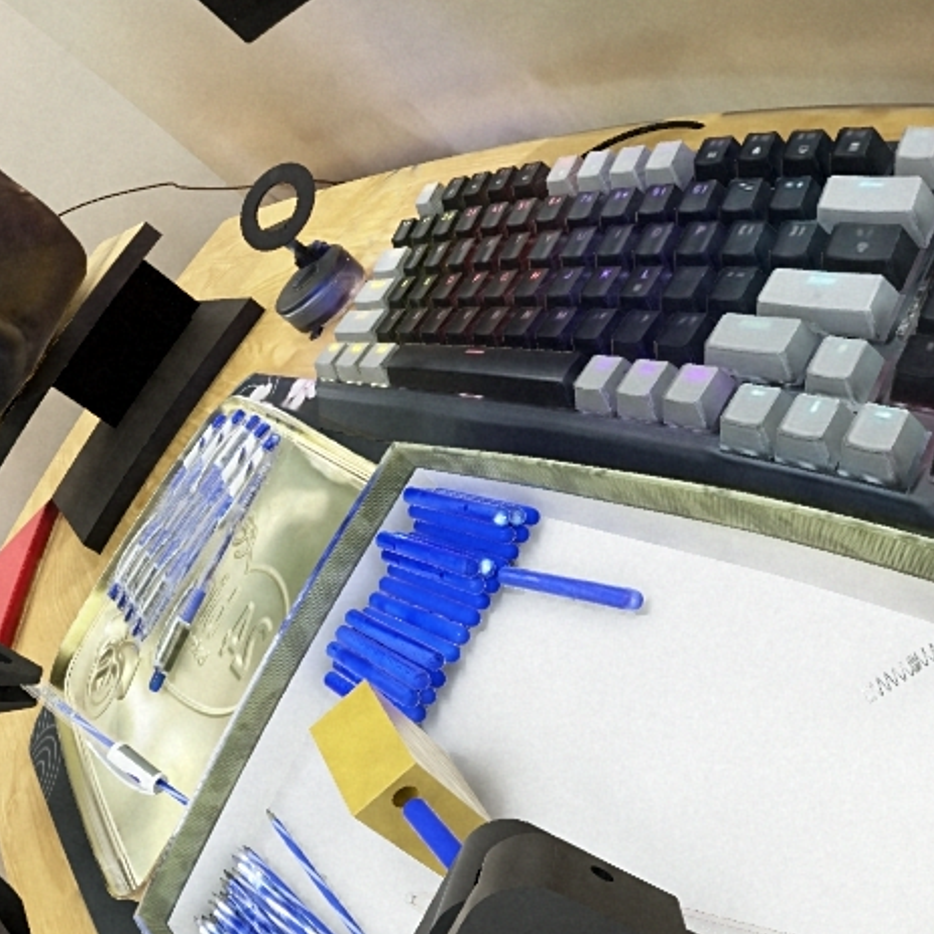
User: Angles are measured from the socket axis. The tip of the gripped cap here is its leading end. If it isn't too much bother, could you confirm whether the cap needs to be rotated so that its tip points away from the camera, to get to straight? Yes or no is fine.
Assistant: No
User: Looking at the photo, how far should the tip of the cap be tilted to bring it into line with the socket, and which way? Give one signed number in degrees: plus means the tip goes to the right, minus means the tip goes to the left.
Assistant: 7°
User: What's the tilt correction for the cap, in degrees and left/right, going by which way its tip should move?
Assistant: 7° right
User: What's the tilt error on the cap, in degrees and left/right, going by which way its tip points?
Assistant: 7° left
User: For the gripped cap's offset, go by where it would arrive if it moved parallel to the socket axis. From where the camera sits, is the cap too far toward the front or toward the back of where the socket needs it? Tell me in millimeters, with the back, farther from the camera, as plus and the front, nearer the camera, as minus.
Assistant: -2 mm
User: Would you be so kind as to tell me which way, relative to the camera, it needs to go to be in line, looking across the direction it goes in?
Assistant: Away from the camera
